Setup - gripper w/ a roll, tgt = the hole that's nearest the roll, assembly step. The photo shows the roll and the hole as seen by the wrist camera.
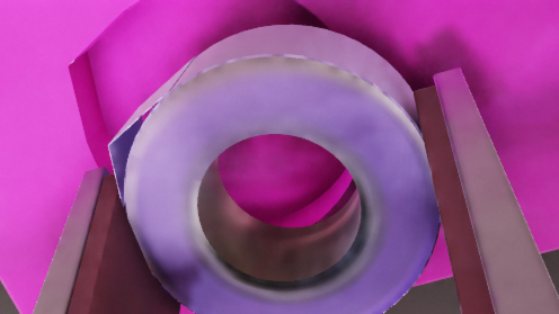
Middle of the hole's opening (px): [211, 121]
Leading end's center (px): [279, 160]
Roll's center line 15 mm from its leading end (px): [268, 200]
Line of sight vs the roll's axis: 23.1°
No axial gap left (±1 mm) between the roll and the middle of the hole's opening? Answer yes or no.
No
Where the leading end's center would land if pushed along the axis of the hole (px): [284, 140]
